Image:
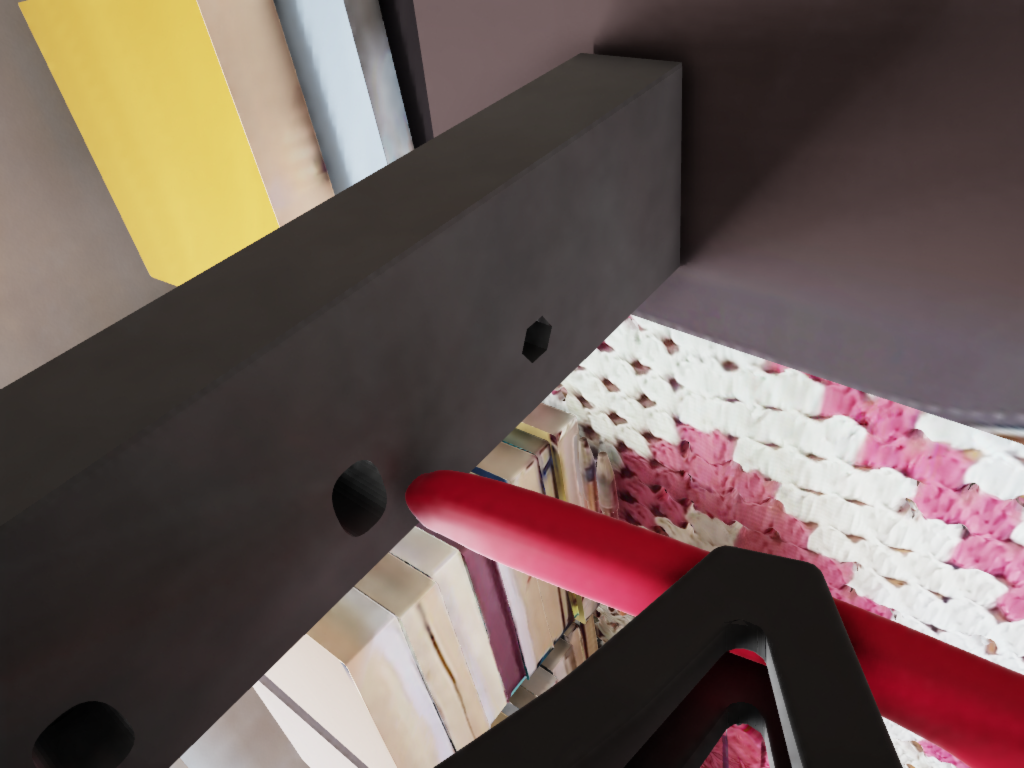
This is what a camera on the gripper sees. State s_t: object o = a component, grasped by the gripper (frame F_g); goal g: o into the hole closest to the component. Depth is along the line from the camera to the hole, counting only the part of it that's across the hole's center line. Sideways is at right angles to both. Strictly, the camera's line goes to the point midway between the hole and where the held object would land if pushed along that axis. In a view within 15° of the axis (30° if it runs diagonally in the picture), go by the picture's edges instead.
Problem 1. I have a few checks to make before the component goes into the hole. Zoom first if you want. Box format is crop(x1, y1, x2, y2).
crop(270, 310, 670, 710)
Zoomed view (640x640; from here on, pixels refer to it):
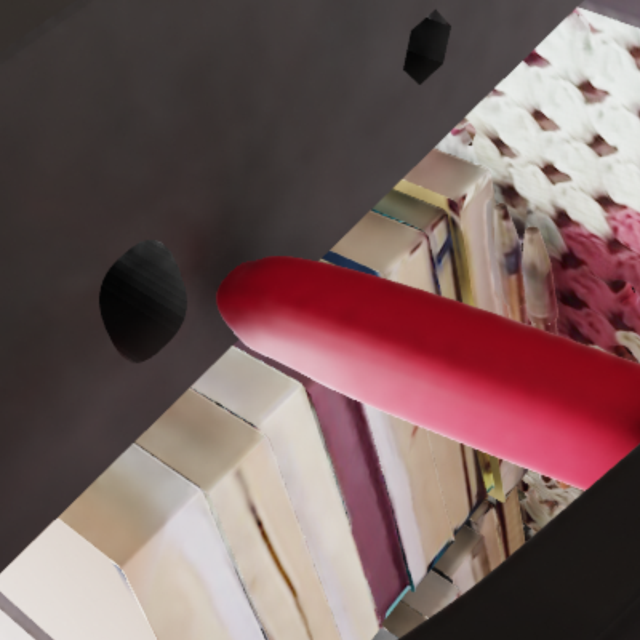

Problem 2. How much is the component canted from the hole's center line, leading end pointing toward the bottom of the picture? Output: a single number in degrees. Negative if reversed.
+7

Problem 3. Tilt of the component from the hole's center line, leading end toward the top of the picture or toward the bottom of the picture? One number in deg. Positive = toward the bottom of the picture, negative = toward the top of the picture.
+7

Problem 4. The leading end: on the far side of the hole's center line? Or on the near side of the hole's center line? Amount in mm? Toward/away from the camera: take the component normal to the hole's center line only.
7.5 mm to the far side
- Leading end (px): [228, 287]
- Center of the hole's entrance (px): [144, 302]
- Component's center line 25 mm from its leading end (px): [389, 349]
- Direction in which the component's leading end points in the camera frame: [-0.81, -0.20, 0.55]
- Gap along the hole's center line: 4.0 mm
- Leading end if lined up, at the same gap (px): [166, 316]
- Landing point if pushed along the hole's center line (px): [206, 275]
